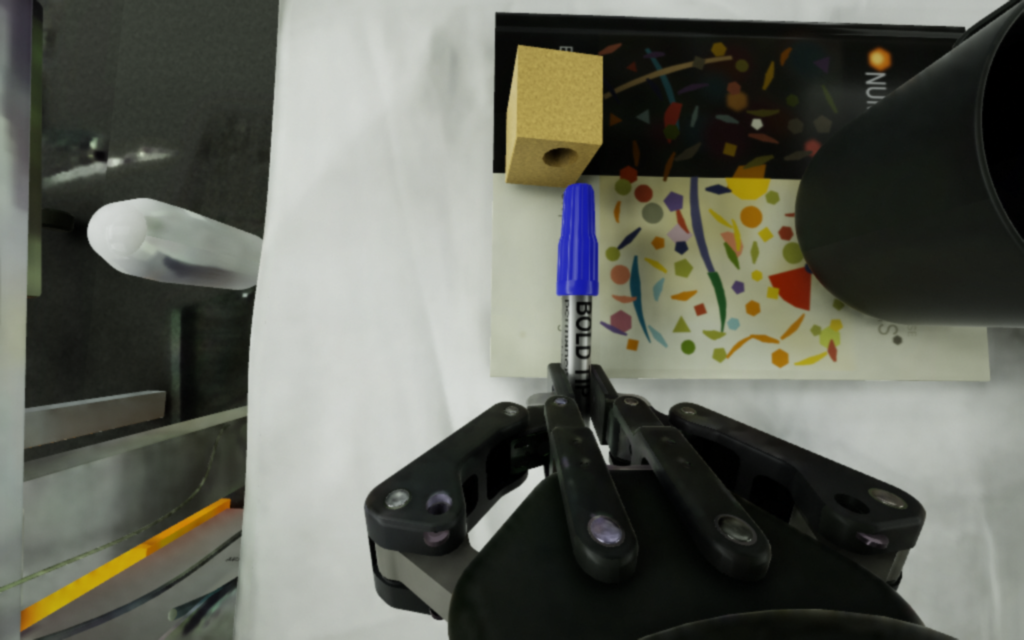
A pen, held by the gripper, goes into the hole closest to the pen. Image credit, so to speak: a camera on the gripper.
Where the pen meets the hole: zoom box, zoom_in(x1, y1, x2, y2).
zoom_in(480, 70, 710, 300)
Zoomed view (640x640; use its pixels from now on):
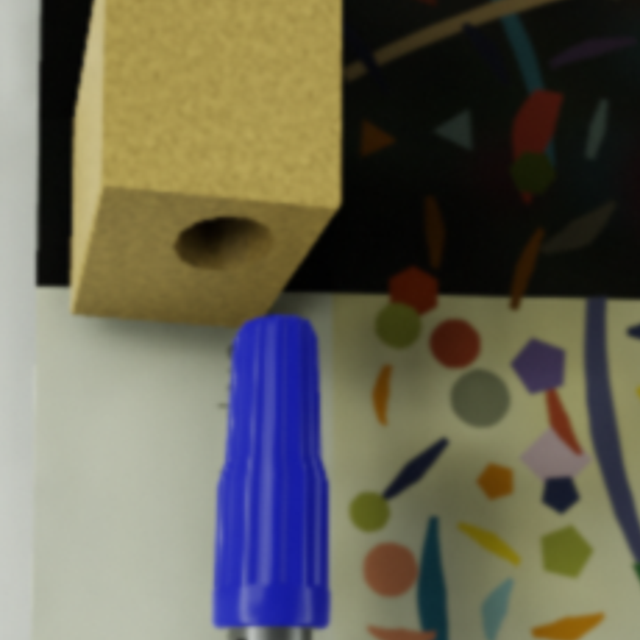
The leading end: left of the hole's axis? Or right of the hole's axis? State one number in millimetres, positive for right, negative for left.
9
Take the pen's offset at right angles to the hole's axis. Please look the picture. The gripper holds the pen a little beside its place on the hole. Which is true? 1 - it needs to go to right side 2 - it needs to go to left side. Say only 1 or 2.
2
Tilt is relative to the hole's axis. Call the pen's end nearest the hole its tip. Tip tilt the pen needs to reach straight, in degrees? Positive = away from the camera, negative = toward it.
+5°
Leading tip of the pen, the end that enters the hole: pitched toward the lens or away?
Toward the lens
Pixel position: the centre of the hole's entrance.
(223, 244)
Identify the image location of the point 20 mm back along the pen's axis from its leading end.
(273, 448)
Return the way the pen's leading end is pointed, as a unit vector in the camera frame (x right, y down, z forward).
[0.01, -1.00, -0.03]
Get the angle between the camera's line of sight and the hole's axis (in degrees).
61
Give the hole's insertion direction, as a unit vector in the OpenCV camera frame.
[0.02, -1.00, 0.06]
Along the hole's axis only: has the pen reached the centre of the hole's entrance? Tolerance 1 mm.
no
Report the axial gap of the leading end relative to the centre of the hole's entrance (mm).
15
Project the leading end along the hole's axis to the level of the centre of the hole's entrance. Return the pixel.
(276, 239)
